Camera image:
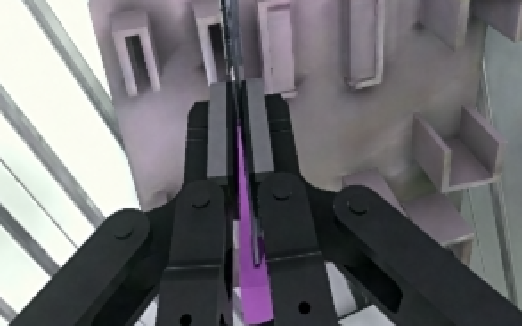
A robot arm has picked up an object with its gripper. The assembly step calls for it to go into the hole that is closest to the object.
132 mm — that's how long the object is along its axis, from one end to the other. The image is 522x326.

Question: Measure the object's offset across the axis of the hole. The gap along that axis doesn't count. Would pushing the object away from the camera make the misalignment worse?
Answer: No
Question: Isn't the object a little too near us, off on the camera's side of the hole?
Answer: Yes
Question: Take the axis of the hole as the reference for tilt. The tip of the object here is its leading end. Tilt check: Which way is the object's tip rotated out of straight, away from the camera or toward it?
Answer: The tip is rotated 5° toward the camera.
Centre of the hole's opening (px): (257, 235)
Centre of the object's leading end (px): (256, 234)
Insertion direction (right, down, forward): [0.07, 0.87, 0.49]
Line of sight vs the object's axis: 47°
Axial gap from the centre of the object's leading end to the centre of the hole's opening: 0.8 cm
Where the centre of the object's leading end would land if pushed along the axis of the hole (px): (258, 247)
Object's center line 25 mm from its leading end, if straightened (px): (251, 186)
